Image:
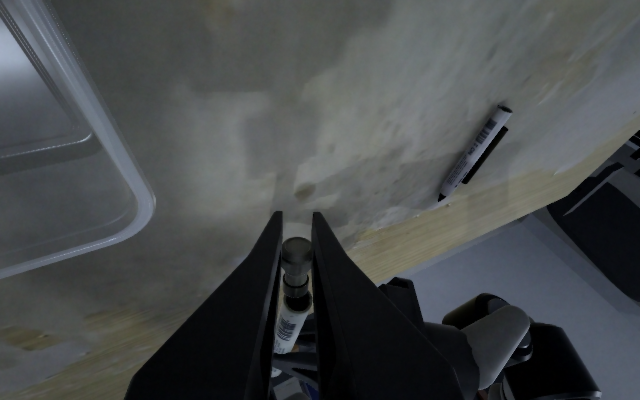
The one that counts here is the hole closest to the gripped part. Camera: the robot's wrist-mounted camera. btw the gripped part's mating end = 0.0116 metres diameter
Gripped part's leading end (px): [295, 288]
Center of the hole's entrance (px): [298, 299]
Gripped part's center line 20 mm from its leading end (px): [297, 254]
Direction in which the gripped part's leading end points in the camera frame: [-0.08, 0.86, 0.51]
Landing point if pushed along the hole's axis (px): [290, 302]
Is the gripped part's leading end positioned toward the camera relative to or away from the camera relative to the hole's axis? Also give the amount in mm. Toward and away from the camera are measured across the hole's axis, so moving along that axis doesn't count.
Toward, 2.8 mm
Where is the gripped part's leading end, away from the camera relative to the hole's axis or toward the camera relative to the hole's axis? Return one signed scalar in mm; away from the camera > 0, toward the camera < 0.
-2.8
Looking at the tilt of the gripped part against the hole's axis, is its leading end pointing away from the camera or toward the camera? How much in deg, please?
Toward, 13°
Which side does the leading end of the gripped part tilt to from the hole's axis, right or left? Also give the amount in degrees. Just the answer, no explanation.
Right, 11°
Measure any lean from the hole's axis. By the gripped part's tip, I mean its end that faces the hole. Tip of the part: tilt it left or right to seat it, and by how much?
Left by 11°
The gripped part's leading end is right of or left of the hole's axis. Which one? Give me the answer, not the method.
Left
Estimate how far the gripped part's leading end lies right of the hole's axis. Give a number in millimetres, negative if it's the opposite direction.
-3.0
